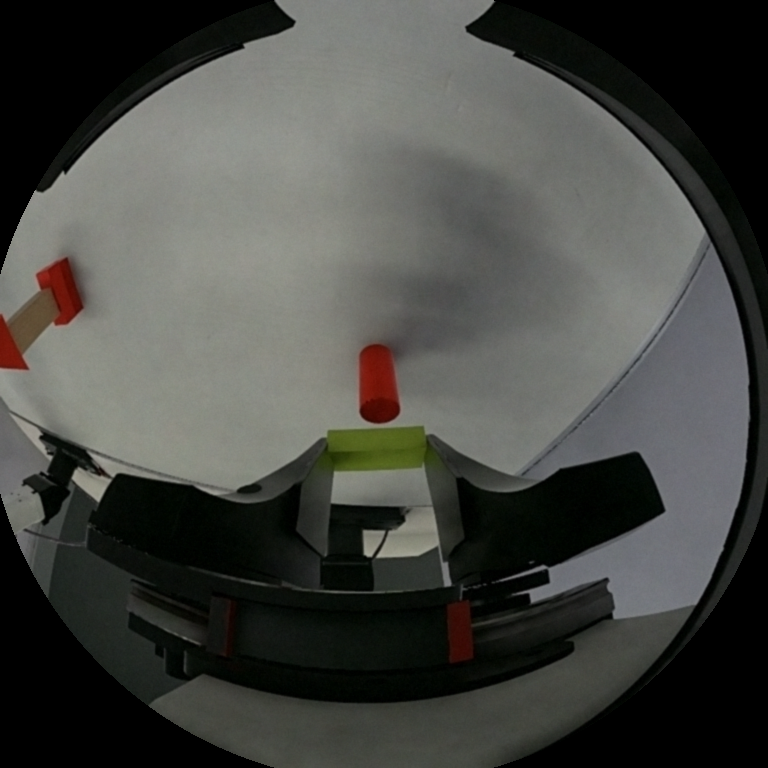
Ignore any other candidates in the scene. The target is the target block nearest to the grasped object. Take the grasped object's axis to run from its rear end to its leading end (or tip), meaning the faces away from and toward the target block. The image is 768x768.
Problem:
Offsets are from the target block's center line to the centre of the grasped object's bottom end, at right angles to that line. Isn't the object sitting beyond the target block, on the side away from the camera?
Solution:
Yes
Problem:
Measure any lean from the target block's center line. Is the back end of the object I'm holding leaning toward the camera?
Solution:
No.
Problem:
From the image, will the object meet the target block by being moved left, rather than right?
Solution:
No
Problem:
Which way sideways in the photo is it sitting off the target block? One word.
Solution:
left
